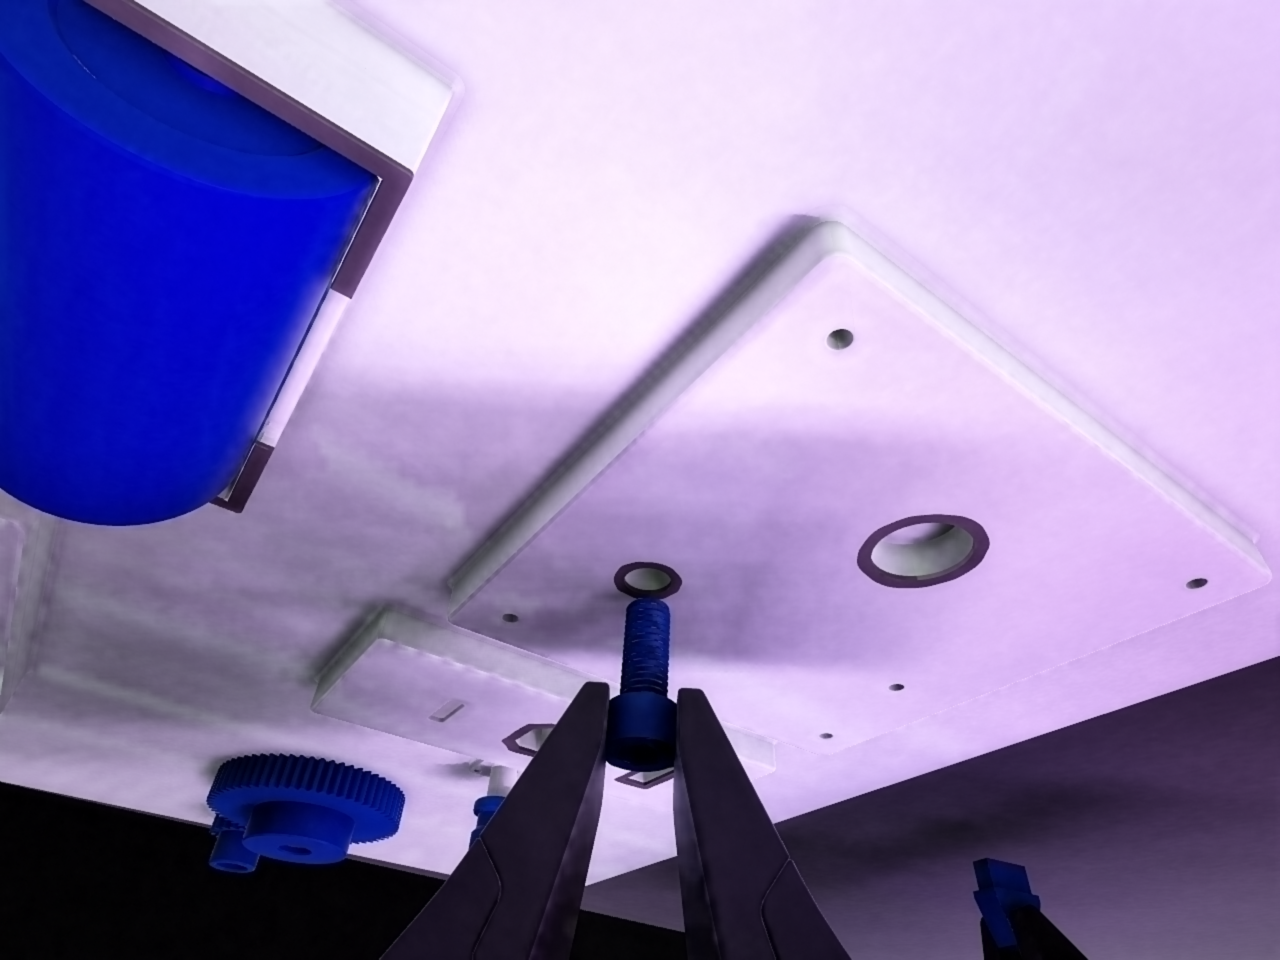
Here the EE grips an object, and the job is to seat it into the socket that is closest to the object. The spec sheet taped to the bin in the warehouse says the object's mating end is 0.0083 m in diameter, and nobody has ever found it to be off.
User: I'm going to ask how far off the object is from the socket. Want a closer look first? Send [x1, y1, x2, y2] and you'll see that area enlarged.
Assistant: [510, 490, 780, 760]
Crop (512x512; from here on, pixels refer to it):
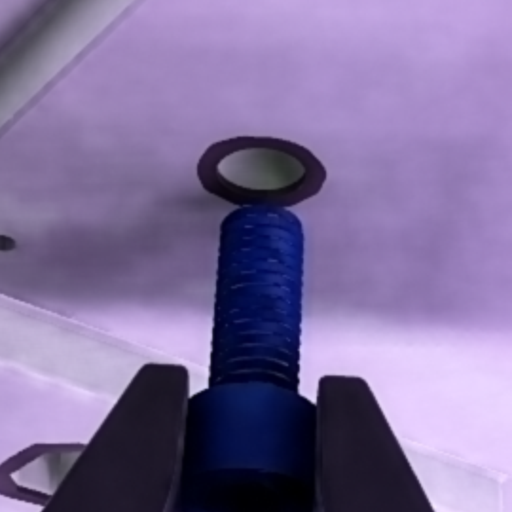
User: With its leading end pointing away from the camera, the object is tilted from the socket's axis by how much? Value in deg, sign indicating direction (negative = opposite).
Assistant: 4
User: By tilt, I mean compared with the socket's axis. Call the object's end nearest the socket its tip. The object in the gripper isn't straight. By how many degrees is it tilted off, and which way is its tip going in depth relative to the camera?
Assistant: 4°, tip away from the camera
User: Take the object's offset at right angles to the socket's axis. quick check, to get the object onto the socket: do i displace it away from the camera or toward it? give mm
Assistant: toward the camera, 3 mm
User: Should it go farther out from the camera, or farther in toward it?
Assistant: Farther in toward the camera, 3 mm.
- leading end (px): [262, 228]
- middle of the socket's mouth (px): [261, 173]
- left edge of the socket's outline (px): [216, 171]
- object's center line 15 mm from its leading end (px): [254, 365]
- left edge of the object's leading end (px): [220, 226]
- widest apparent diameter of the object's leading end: 84 px
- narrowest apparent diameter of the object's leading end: 49 px
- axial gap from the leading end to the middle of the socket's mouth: 4 mm
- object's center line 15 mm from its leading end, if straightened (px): [256, 370]
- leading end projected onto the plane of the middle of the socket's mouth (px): [264, 191]
